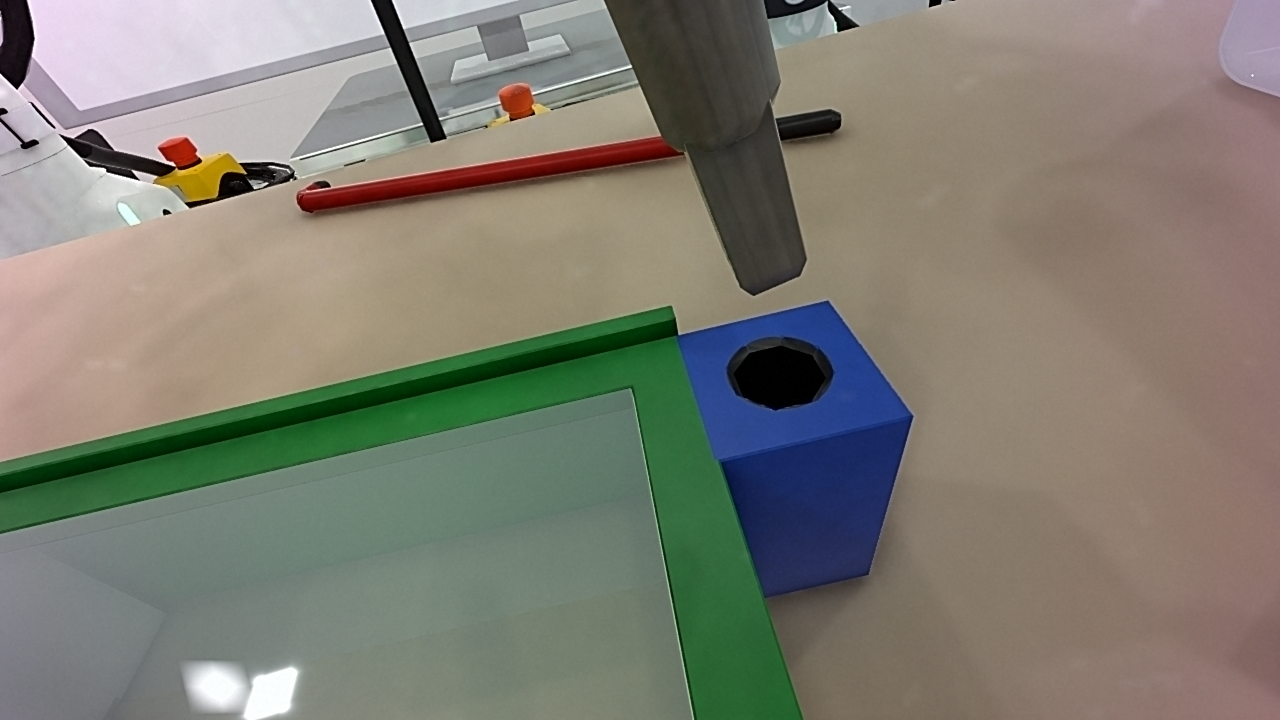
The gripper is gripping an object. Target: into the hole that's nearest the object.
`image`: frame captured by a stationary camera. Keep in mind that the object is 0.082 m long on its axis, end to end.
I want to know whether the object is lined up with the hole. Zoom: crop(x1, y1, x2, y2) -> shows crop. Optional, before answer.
crop(430, 0, 1090, 660)
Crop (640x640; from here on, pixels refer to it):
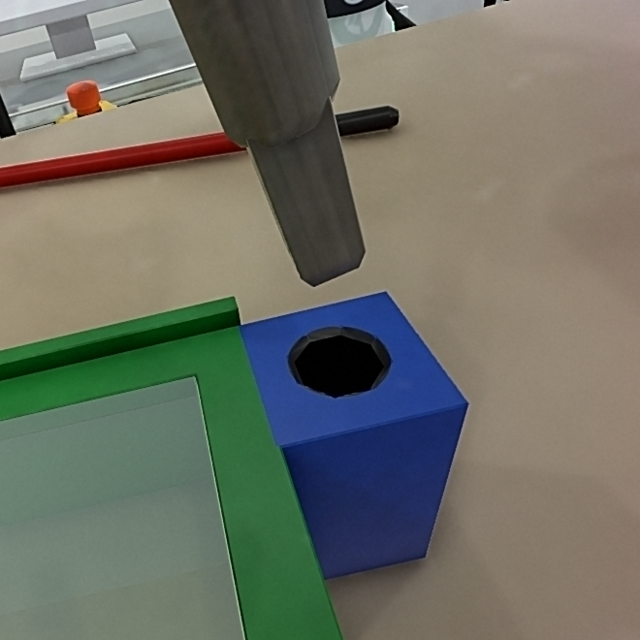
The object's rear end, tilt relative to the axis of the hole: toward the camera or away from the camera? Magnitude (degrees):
toward, 10 deg
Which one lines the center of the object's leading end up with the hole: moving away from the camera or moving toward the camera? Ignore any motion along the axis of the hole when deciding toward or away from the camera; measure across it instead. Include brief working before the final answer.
Lower end at (328, 263), hole at (337, 359)
Gap along the axis ≈ 21.7 mm
Pushed straight in, it lands at (329, 381)
Its miss has a component of 22.0 px toward the camera
Scale that way ≈ 4.58 px/mm
Offset = 22.0 / 4.58 = 4.8 mm
So: away
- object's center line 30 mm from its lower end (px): (246, 8)
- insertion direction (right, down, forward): [0.18, 0.72, 0.67]
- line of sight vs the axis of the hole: 45 deg
